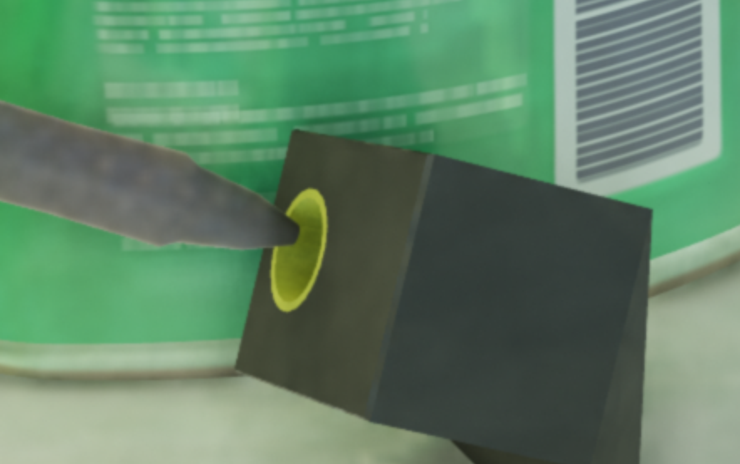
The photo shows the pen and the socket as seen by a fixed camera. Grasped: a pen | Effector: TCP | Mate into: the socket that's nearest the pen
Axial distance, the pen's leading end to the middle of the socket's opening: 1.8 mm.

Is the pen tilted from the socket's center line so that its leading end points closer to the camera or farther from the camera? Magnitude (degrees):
1 degree farther

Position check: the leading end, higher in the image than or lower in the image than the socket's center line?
higher

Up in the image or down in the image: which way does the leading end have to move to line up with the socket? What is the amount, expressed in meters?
0.0017 m down

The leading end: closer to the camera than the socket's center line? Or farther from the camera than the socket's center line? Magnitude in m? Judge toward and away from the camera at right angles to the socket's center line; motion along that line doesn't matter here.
0.0019 m closer
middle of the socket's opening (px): [298, 250]
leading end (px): [294, 234]
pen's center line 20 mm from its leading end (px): [137, 190]
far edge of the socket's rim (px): [278, 245]
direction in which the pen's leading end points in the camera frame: [0.90, 0.25, 0.37]
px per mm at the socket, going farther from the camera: 3.4
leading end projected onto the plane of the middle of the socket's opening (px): [308, 237]
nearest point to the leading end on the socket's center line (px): [284, 246]
